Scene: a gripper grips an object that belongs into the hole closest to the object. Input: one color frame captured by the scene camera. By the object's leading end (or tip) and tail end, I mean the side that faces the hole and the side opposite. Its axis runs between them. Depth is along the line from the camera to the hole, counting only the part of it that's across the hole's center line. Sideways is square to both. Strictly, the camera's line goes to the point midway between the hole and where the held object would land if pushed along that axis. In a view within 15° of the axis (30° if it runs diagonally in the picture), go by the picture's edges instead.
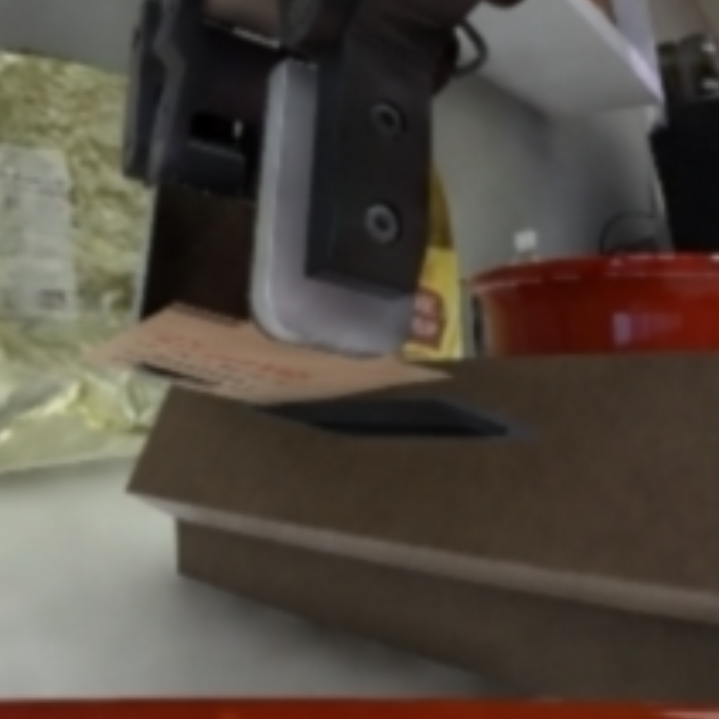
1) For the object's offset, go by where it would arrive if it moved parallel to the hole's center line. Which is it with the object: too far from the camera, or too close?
Too close to the camera, 7 mm.
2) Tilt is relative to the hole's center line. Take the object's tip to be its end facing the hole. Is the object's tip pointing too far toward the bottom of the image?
No
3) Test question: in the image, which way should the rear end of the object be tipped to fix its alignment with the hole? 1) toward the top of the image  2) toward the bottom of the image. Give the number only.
1
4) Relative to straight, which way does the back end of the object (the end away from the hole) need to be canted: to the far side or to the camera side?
Camera side
